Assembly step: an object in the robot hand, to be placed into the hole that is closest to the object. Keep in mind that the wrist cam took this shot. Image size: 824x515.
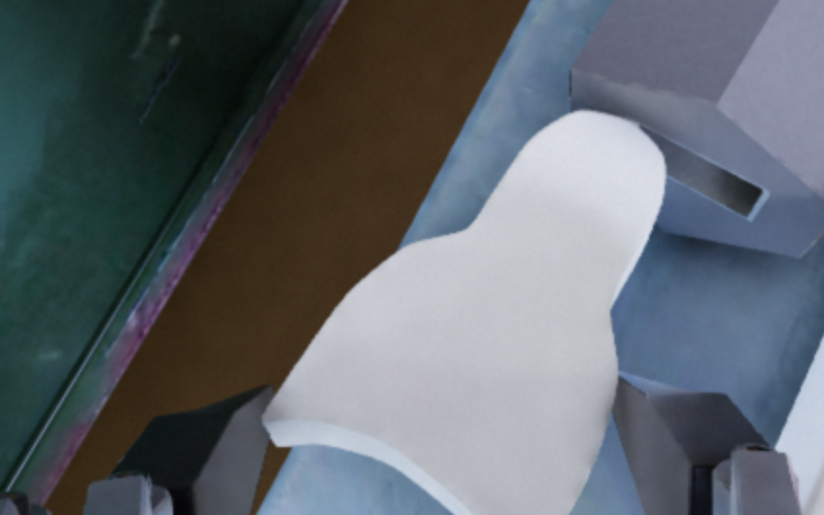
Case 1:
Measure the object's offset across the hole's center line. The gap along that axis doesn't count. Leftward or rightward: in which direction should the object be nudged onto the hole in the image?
Rightward

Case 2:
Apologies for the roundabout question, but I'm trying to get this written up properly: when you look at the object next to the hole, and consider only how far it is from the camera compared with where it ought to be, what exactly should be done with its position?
Move it farther from the camera

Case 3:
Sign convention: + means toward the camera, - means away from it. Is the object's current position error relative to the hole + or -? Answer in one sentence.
The error is +.

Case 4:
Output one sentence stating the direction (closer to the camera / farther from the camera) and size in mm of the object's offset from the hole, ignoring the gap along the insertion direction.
The object is 2.3 mm closer to the camera.

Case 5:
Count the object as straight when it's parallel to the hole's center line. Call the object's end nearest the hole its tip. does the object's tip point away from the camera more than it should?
yes
